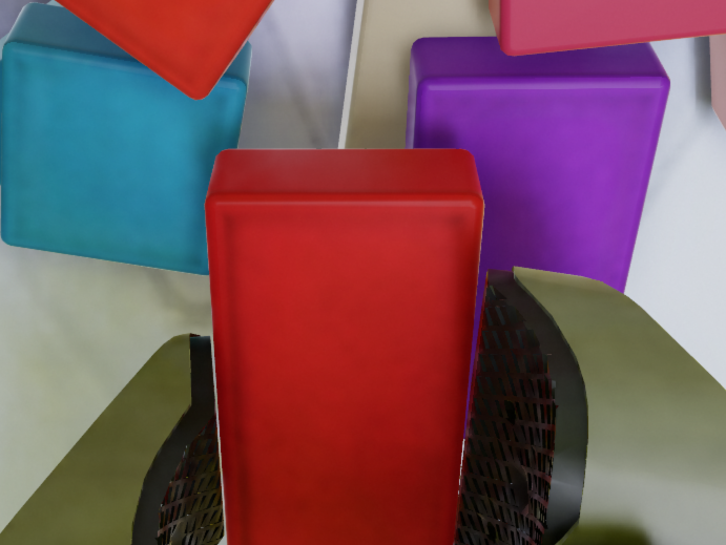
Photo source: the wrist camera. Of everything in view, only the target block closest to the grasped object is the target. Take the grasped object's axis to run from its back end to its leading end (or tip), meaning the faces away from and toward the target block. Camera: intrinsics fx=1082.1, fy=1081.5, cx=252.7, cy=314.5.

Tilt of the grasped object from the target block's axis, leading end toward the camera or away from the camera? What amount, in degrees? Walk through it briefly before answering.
If it were straight, the grasped object would be seen about 41° from end-on
It's seen about 35° from end-on
Its back end leans 41 - 35 = 6° toward the camera, so its leading end points away from the camera
Final answer: 6° away
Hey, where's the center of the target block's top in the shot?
[516, 284]
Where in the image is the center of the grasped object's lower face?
[341, 360]
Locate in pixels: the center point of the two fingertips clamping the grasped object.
[341, 355]
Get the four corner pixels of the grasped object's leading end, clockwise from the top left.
[214, 145], [475, 145], [442, 534], [237, 528]
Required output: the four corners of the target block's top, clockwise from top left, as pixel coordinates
[415, 78], [678, 76], [594, 445], [392, 443]
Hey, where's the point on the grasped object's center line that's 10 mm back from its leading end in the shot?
[340, 409]
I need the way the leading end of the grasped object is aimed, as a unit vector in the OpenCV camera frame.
[0.07, -0.54, 0.84]
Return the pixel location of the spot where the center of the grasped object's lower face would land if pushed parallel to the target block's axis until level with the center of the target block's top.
[340, 305]
